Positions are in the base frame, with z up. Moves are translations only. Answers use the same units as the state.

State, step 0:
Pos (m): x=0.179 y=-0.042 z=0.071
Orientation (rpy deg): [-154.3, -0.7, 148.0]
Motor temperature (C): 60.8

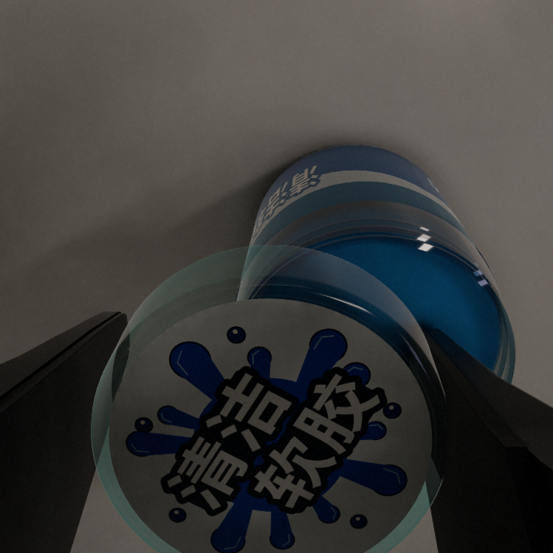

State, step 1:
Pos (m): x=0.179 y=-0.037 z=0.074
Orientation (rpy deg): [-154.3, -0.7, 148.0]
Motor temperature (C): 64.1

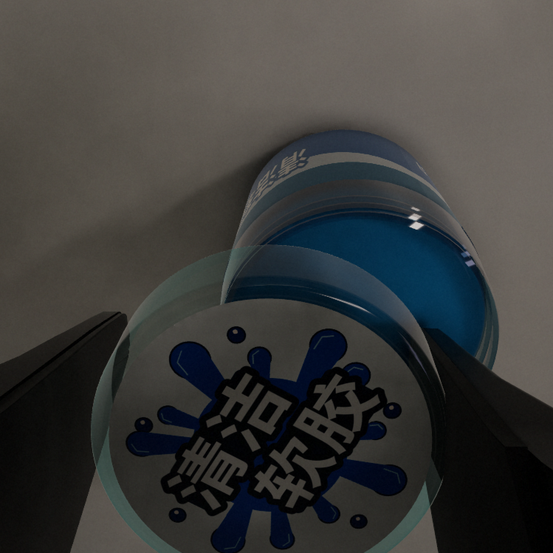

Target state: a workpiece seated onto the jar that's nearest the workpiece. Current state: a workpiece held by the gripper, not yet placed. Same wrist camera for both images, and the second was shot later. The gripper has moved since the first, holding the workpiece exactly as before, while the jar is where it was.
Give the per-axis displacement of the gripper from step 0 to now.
x=0.000 y=0.005 z=0.003
